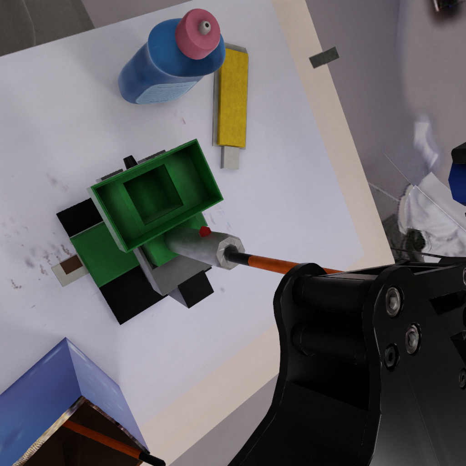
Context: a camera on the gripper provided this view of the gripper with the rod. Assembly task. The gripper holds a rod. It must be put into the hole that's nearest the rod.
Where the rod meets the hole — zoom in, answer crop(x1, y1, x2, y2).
crop(180, 190, 280, 290)
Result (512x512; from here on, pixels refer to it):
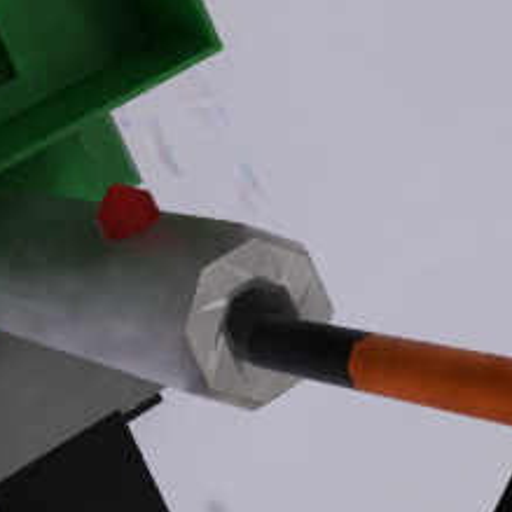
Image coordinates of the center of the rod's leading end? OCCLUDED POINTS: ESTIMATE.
[259, 340]
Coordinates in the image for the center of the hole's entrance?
[260, 321]
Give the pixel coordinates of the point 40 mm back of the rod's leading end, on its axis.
[433, 376]
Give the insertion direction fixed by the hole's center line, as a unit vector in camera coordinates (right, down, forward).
[-0.47, -0.07, 0.88]
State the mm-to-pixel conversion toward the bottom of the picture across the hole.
7.5
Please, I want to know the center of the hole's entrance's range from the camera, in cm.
25.9 cm
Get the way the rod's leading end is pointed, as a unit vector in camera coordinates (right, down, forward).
[-0.50, -0.05, 0.87]
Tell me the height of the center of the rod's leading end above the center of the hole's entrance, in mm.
5.8 mm
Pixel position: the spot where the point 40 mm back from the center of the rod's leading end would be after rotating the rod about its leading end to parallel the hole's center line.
[424, 383]
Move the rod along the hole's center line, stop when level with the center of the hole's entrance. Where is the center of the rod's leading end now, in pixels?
[239, 334]
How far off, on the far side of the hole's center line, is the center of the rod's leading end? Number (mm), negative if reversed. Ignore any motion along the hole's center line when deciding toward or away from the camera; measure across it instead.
-2.7
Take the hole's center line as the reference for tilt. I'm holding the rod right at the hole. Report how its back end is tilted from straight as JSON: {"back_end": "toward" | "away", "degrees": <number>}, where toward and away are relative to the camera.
{"back_end": "away", "degrees": 2}
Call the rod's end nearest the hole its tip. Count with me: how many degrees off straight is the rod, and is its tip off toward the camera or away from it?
2 degrees, toward the camera.
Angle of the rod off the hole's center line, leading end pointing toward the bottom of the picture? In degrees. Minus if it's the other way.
1
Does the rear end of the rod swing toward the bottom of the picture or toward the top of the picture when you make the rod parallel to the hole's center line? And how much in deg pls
Down, 1 degree
